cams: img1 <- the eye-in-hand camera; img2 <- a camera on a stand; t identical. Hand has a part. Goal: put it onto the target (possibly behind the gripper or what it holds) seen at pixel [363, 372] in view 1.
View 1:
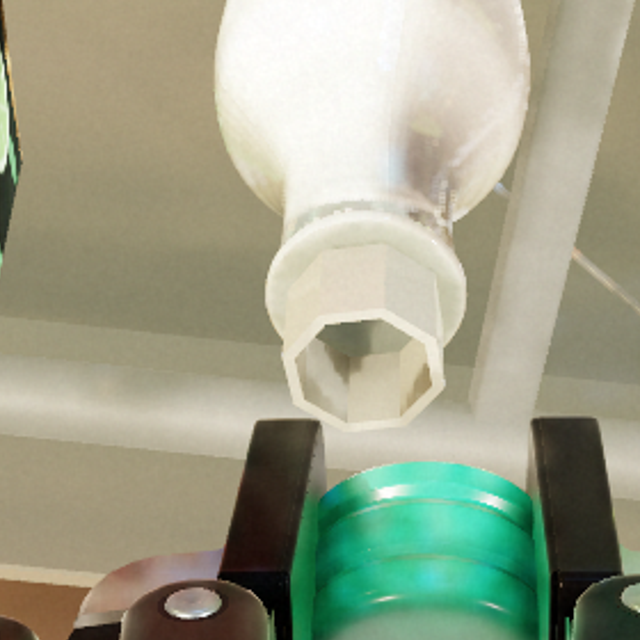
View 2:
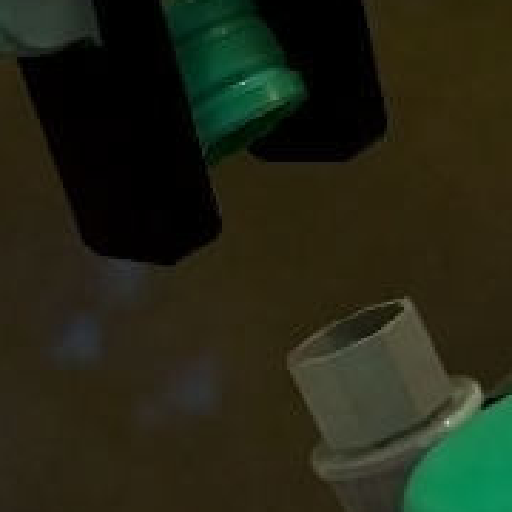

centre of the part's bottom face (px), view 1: (425, 529)
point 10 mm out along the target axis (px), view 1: (361, 427)
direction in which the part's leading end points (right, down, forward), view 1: [0.03, -0.80, 0.60]
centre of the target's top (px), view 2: (349, 331)
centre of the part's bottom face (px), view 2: (224, 147)
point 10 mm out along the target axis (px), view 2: (318, 267)
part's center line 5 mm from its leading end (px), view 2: (203, 113)
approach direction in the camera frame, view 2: [0.44, 0.87, 0.23]
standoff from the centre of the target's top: 30.1 mm
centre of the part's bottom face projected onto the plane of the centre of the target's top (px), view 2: (326, 354)
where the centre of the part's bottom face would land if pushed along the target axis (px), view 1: (422, 352)
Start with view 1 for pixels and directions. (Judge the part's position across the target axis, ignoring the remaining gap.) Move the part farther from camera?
Yes
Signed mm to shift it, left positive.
7.3 mm
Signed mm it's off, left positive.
-7.3 mm
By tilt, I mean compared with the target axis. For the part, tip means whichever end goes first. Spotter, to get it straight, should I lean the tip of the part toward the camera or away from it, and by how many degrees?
Away from the camera, 10°
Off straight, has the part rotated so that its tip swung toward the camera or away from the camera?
Toward the camera
